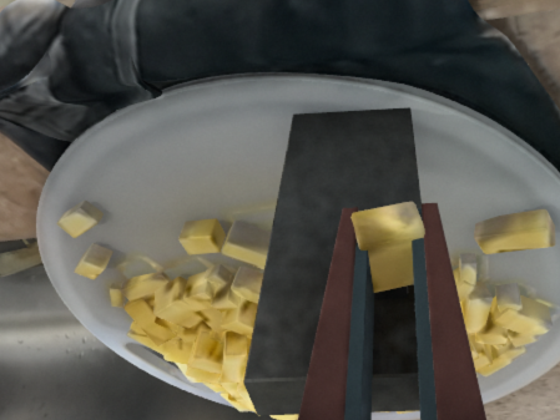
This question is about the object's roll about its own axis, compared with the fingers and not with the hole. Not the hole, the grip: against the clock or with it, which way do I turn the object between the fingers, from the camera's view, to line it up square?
with

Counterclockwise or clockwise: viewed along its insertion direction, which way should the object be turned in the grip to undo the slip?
It should be turned clockwise in the grip.

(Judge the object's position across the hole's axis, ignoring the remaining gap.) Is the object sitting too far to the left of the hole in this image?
No

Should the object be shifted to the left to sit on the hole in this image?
Yes

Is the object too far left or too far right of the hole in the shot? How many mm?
Right, 6.1 mm

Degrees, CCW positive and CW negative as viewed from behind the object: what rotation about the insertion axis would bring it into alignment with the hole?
-12.0°

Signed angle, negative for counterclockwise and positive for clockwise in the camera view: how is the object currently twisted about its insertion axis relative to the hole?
-12.0°

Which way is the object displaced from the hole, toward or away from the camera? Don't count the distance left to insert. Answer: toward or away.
toward
